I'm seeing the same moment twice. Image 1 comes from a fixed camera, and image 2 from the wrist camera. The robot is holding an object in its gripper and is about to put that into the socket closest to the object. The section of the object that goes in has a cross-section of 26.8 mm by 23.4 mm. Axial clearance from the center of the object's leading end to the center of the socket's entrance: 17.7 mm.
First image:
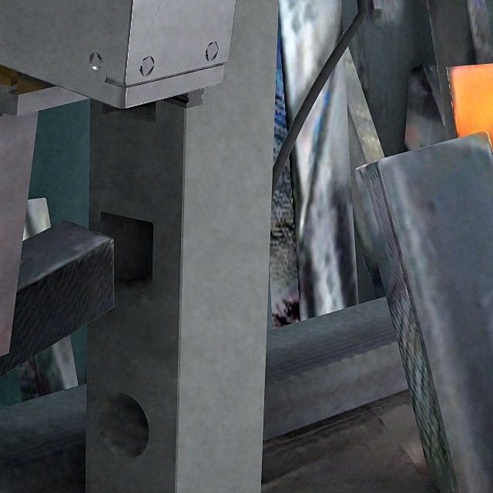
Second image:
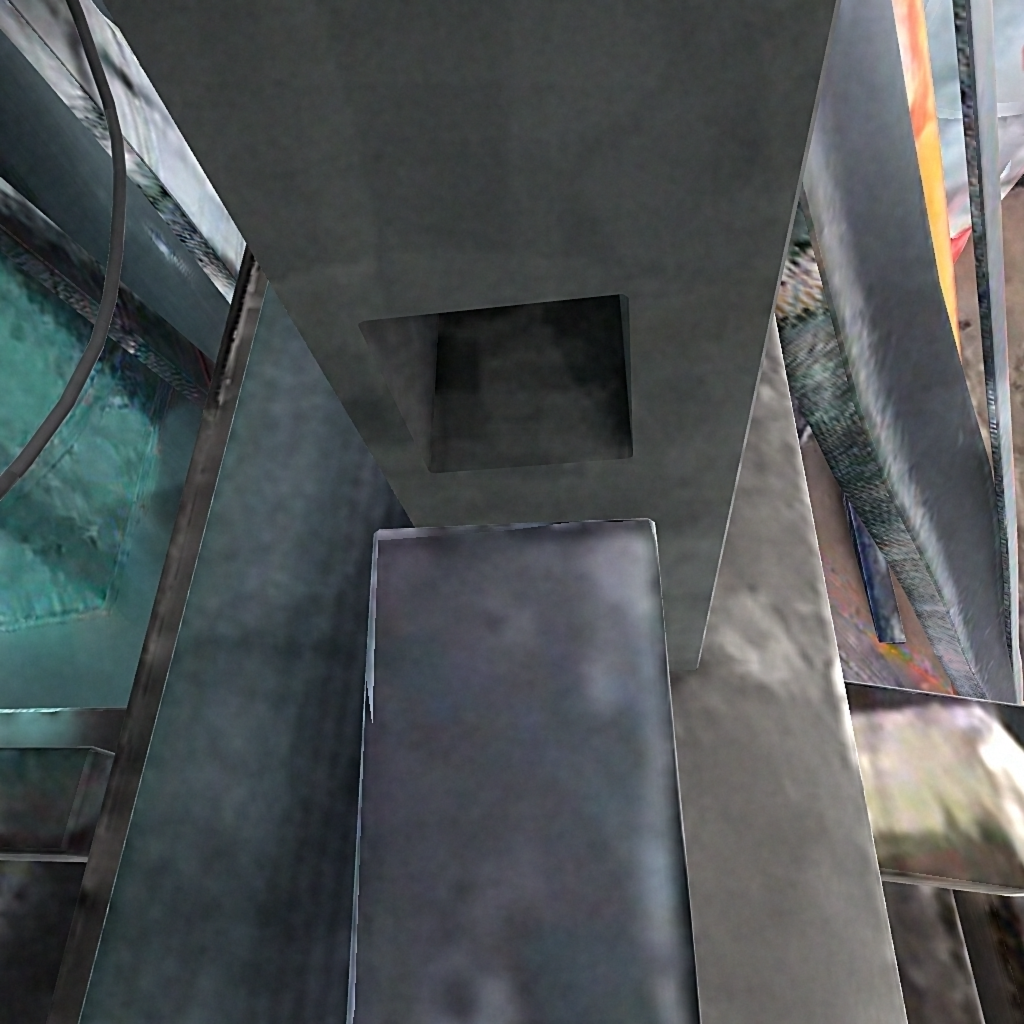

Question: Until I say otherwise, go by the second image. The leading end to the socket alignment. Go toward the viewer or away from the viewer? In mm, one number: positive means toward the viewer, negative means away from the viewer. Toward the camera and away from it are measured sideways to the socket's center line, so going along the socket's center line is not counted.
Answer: -1

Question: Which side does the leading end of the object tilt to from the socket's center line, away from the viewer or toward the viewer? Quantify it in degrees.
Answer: 13 deg toward

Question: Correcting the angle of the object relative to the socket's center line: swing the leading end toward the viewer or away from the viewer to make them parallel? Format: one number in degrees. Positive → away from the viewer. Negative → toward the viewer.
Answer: +13

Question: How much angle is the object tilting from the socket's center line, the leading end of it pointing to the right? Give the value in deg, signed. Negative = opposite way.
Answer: -1

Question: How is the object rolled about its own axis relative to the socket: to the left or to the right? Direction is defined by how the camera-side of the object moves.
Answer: right

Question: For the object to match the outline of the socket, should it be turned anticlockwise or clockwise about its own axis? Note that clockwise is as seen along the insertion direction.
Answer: anticlockwise
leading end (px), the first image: x=91, y=262
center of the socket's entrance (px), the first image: x=126, y=255
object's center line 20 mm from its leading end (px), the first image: x=49, y=285
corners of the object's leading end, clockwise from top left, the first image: x=67, y=217, x=114, y=238, x=115, y=307, x=68, y=286
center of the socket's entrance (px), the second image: x=512, y=398
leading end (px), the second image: x=511, y=553
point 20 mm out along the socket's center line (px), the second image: x=512, y=579
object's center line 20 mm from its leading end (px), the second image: x=515, y=782
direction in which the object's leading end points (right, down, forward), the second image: [-0.02, -0.97, 0.25]
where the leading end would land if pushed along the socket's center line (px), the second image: x=511, y=394
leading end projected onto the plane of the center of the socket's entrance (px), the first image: x=126, y=253
